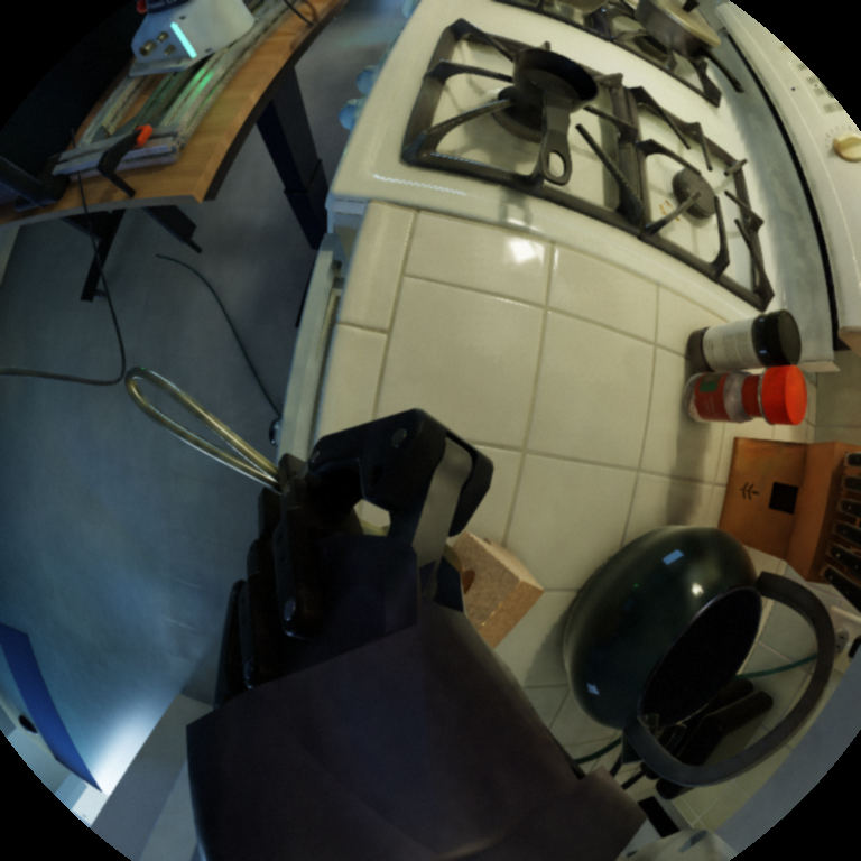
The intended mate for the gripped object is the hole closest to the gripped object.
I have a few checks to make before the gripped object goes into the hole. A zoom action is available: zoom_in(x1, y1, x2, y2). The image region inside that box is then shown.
zoom_in(350, 470, 540, 660)
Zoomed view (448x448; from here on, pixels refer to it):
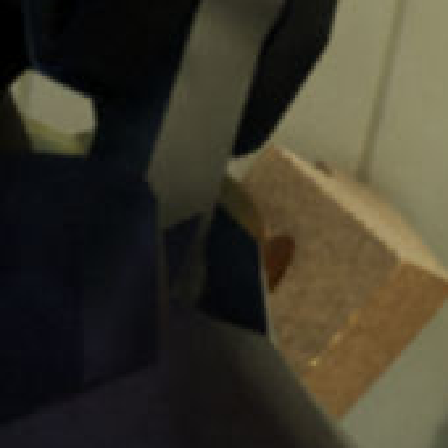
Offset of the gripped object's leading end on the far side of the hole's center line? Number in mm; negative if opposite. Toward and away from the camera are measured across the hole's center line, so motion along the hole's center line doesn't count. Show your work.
Leading end at (257, 255), hole at (247, 284)
Gap along the axis ≈ 5.5 mm
Pushed straight in, it lands at (269, 259)
Its miss has a component of 11.5 px towards the camera
Scale that way ≈ 3.26 px/mm
Offset = 11.5 / 3.26 = 3.5 mm
Answer: -3.5
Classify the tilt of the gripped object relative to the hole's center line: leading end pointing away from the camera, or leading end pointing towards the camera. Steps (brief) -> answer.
If it were straight, the gripped object would be seen about 35° from end-on
It's seen about 55° from end-on
Its tail end leans 55 - 35 = 20° away from the camera, so its leading end points towards the camera
Answer: towards
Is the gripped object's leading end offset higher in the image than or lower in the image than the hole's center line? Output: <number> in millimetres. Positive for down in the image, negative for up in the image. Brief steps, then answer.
Leading end at (257, 255), hole at (247, 284)
Gap along the axis ≈ 5.5 mm
Pushed straight in, it lands at (269, 259)
Its miss has a component of 30.4 px up in the image
Scale that way ≈ 3.91 px/mm
Offset = 30.4 / 3.91 = 7.8 mm
Answer: -7.8
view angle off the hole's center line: 35°
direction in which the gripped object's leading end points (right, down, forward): [0.78, 0.54, 0.32]
